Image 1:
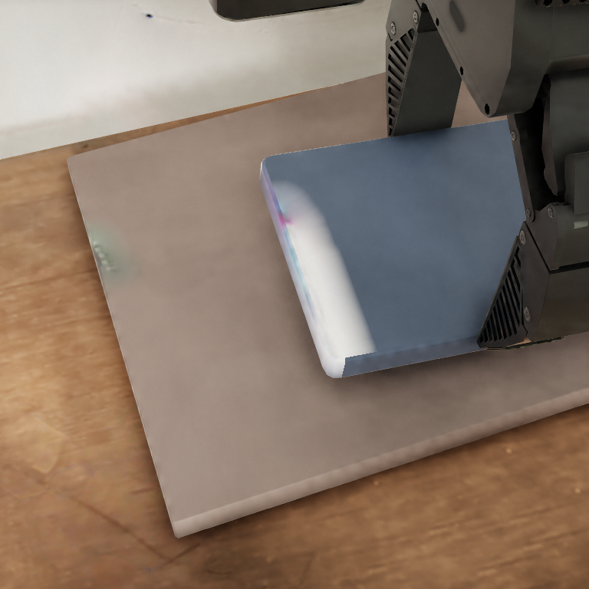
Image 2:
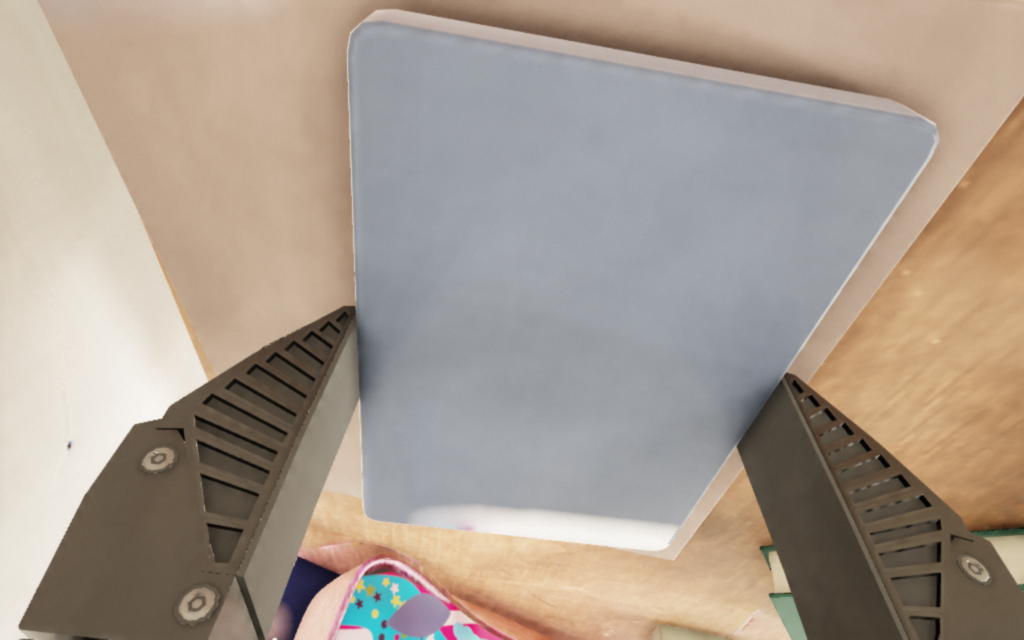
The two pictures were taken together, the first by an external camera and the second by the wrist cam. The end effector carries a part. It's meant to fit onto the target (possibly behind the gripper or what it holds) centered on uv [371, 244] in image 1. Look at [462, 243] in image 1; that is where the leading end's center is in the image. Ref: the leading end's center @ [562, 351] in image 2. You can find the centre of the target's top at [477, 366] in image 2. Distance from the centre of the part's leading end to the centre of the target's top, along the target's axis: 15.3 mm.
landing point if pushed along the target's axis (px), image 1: [459, 267]

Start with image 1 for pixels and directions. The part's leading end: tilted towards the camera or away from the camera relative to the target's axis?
away
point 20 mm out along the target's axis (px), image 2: [464, 414]
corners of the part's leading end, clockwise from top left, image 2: [363, 1], [915, 102], [658, 519], [371, 487]

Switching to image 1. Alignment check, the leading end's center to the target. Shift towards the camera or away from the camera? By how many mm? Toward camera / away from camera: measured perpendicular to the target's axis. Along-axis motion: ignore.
away, 10 mm

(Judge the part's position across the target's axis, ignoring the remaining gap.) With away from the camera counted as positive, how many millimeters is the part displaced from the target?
-10 mm
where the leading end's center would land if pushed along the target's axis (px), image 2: [566, 313]
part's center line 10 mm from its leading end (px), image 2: [564, 378]
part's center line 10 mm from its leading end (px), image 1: [466, 228]
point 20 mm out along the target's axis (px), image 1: [372, 213]

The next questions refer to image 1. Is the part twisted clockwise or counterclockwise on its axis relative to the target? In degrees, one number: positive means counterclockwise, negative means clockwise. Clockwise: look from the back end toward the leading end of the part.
-3

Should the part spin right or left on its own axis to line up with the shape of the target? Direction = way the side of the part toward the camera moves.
right
